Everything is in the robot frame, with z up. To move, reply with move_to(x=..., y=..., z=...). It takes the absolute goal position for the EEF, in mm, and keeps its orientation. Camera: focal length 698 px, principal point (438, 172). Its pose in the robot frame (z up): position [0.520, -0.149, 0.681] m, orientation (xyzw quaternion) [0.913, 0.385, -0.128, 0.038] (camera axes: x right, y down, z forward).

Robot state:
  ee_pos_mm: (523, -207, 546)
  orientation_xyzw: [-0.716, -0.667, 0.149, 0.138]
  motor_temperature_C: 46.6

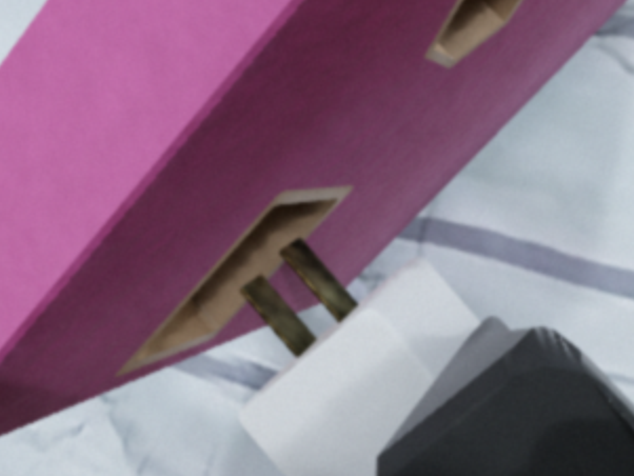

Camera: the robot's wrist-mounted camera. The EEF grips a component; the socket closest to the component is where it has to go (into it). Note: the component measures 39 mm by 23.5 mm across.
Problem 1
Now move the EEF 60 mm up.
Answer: move_to(x=523, y=-207, z=606)
